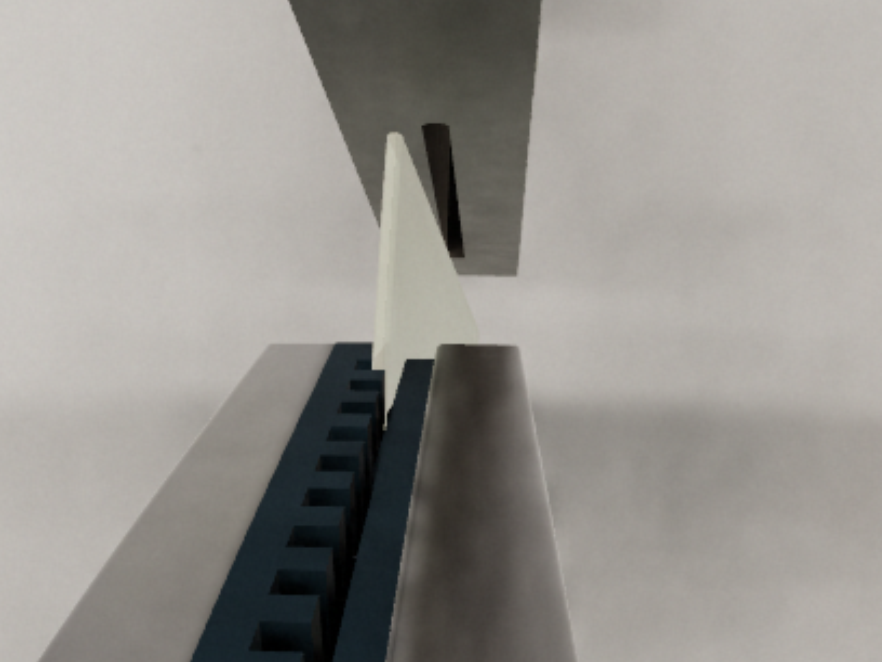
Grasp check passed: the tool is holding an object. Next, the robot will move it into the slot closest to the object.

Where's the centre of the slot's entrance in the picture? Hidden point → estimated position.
[447, 204]
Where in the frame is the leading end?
[441, 244]
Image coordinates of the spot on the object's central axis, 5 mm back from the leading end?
[439, 297]
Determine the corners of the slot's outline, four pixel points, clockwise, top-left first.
[421, 123], [448, 123], [464, 258], [446, 257]
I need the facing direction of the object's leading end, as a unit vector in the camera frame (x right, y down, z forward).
[0.01, -0.99, 0.15]
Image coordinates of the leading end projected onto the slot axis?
[445, 256]
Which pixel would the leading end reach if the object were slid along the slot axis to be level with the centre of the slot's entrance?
[443, 189]
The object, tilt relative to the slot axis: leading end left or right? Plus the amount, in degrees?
right, 0.7°
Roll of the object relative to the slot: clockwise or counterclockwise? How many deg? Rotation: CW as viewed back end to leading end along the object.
counterclockwise, 7.3°
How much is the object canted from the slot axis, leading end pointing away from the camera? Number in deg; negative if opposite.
8.7
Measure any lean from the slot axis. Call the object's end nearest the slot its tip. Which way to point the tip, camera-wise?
Toward the camera.
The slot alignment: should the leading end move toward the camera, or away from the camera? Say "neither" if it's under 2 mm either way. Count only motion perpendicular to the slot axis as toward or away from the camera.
away
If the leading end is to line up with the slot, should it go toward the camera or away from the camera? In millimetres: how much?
away, 4.5 mm
